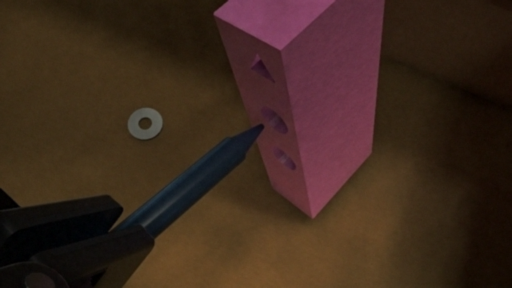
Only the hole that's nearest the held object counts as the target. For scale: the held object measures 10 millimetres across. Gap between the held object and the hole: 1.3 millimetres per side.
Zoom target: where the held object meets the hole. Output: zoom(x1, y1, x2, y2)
zoom(210, 70, 340, 200)
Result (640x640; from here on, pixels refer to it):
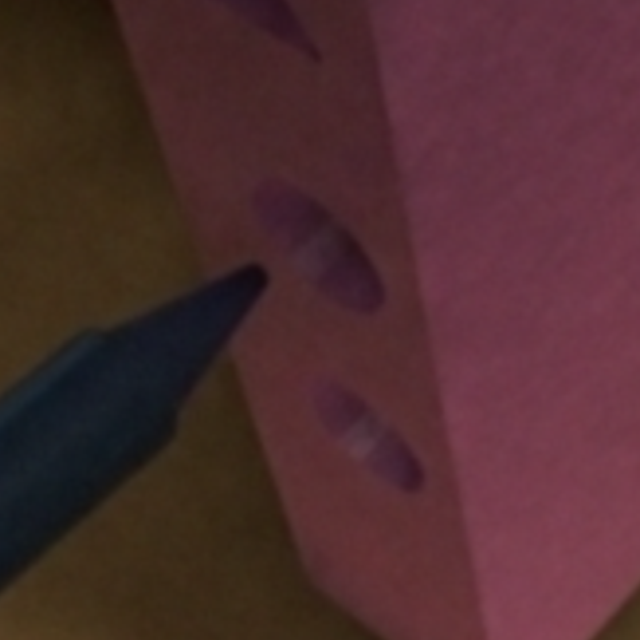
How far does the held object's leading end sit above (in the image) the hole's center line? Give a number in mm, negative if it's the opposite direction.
1.5
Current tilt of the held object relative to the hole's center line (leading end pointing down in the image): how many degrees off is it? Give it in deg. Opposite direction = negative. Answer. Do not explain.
3
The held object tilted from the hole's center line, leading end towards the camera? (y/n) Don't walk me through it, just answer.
No
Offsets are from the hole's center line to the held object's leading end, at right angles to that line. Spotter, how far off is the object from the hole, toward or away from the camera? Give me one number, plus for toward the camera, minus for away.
-4.1 mm
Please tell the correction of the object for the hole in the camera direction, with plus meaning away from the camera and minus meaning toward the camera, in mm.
-4.1 mm
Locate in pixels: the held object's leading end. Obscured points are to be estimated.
[261, 272]
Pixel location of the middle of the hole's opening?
[317, 247]
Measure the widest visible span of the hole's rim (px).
180
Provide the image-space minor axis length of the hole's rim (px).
64
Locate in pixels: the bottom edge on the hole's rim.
[380, 312]
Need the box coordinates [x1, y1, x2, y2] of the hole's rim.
[251, 177, 385, 314]
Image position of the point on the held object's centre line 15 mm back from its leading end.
[118, 393]
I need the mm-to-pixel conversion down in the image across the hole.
14.3
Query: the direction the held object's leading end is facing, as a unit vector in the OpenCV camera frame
[0.66, -0.57, 0.49]
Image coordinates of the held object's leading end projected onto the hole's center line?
[290, 274]
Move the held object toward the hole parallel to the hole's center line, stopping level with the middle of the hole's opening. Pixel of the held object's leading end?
[287, 246]
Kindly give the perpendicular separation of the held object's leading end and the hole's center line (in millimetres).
4.4
